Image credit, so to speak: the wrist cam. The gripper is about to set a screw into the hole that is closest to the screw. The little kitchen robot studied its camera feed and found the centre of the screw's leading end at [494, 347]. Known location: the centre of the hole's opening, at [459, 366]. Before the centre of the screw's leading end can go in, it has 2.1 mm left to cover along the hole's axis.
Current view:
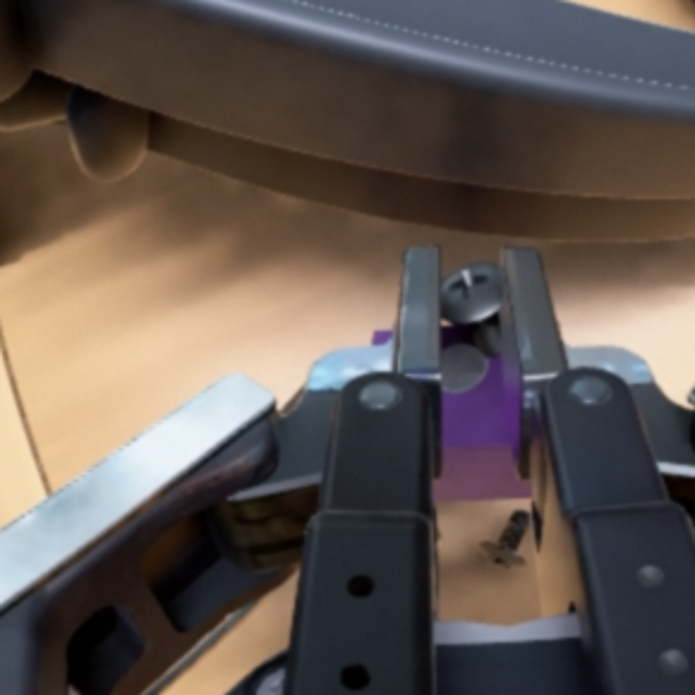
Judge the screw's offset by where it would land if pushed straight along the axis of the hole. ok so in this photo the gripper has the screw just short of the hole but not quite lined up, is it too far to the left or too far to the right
too far to the right

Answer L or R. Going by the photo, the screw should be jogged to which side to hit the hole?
L

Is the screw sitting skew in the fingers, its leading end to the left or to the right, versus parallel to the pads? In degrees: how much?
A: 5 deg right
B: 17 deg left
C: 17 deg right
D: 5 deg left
C

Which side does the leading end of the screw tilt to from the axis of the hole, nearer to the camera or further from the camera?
Nearer

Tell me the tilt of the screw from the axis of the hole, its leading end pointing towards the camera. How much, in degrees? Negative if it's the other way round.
7
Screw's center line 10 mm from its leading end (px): [480, 313]
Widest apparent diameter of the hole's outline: 54 px
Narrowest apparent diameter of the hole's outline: 44 px
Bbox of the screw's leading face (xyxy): [479, 335, 509, 359]
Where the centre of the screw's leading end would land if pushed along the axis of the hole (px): [496, 352]
